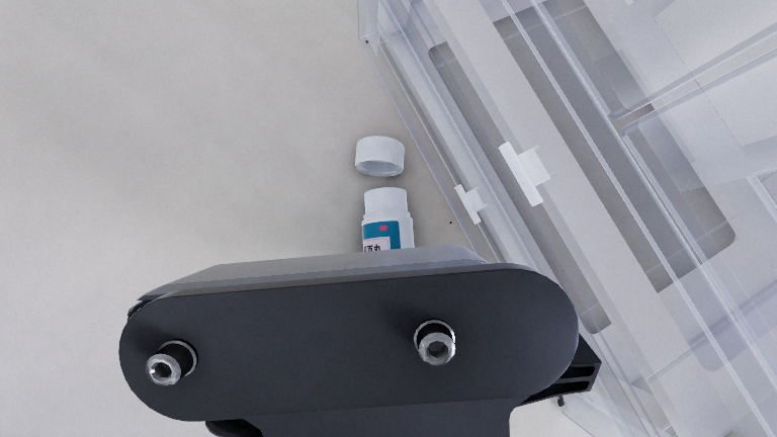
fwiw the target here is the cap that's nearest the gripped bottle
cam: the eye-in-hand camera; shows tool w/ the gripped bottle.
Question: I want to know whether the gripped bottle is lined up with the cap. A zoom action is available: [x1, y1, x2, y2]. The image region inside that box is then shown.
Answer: [320, 110, 460, 250]
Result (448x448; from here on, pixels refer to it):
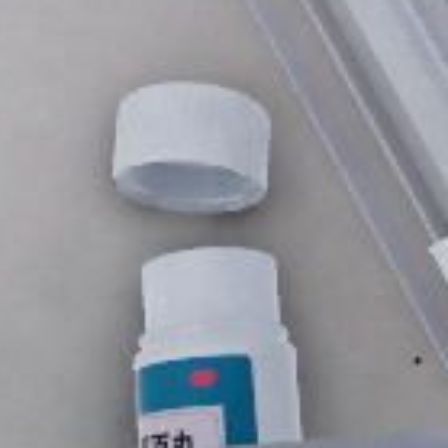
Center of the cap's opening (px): (189, 188)
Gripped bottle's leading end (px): (208, 267)
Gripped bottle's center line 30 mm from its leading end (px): (217, 396)
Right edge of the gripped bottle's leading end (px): (274, 263)
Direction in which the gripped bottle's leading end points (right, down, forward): [-0.07, -0.98, 0.17]
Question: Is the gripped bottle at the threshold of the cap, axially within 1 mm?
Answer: No
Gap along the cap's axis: 18.0 mm
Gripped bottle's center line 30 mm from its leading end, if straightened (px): (200, 396)
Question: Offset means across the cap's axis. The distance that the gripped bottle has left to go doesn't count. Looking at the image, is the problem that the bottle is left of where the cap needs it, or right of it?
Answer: It's right of it.
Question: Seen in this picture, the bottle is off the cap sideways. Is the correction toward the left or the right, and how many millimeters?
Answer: Toward the left, 5.8 mm
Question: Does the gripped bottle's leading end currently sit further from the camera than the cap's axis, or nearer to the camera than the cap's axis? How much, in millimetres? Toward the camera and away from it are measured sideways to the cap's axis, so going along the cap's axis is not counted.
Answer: Unclear from this view: somewhere between 5.0 mm nearer and 4.0 mm further. I'd look again from closer, or from another side.
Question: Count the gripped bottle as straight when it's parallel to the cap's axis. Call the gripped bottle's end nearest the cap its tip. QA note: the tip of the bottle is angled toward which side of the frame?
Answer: Left
